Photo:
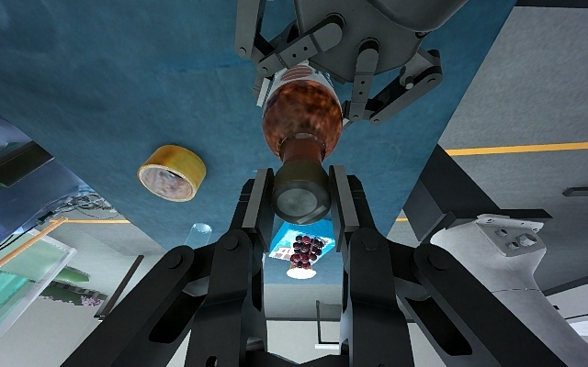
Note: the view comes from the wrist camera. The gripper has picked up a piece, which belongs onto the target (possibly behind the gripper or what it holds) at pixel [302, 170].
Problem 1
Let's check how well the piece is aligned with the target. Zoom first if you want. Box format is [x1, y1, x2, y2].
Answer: [240, 120, 360, 240]
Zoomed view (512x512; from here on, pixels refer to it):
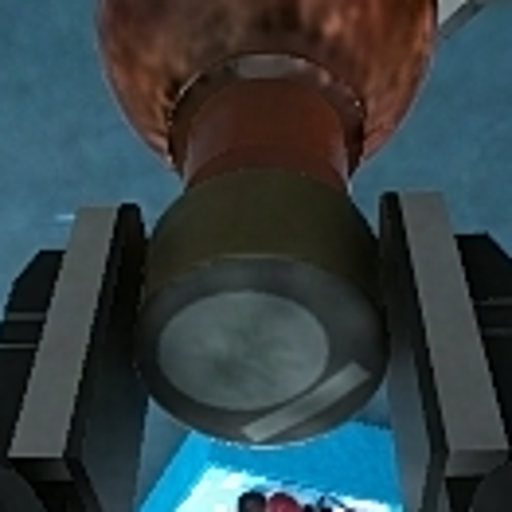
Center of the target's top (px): (265, 212)
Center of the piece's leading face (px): (262, 271)
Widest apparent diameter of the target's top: 172 px
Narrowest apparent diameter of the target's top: 130 px
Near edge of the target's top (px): (265, 141)
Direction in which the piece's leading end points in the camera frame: [0.04, -0.57, 0.82]
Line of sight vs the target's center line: 40.8 degrees
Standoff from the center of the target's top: 14.7 mm
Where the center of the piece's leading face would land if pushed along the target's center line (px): (262, 199)

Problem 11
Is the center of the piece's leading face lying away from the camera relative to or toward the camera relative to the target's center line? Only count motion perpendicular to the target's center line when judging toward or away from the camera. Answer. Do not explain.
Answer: Toward

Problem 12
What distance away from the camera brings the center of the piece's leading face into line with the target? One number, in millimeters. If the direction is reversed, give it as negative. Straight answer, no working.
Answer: 2.5

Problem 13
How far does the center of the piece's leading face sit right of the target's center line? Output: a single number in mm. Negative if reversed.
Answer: -0.5

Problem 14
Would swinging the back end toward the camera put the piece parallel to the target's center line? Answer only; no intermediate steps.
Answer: No
